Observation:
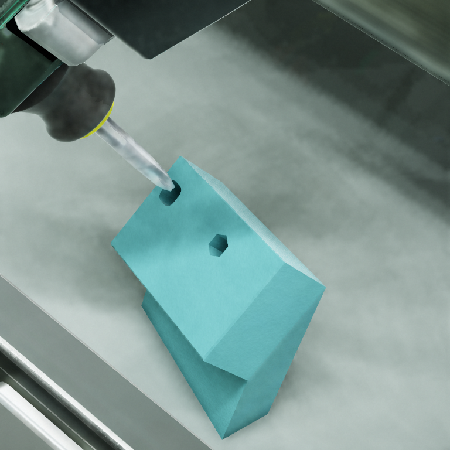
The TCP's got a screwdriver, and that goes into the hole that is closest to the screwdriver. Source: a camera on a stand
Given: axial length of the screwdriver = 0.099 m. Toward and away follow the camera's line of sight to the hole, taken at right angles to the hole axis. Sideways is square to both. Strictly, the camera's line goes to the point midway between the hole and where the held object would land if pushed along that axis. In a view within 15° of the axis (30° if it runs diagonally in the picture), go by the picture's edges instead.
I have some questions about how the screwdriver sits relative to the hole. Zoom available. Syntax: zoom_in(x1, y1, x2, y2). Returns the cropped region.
zoom_in(120, 120, 250, 250)
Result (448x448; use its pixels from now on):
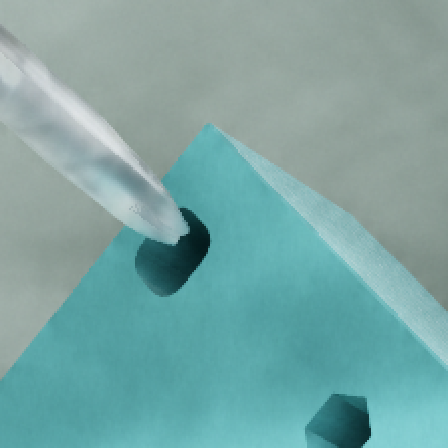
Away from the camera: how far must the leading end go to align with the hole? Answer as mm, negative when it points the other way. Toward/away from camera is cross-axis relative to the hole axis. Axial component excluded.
6
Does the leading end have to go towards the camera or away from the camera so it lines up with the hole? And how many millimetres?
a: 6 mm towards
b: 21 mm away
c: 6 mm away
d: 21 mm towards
c
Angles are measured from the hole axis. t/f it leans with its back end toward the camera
false
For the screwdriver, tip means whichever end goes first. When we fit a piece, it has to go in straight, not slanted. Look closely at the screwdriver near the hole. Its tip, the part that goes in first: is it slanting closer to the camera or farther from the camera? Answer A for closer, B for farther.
A
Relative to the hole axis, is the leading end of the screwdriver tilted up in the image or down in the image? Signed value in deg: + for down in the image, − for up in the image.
9
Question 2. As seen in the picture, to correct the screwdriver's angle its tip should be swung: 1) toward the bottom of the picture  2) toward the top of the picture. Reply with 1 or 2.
2
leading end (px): (177, 232)
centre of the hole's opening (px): (172, 251)
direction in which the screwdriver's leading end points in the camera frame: [0.58, 0.54, 0.61]
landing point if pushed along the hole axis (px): (221, 259)
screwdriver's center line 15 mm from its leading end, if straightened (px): (67, 165)
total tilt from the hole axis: 12°
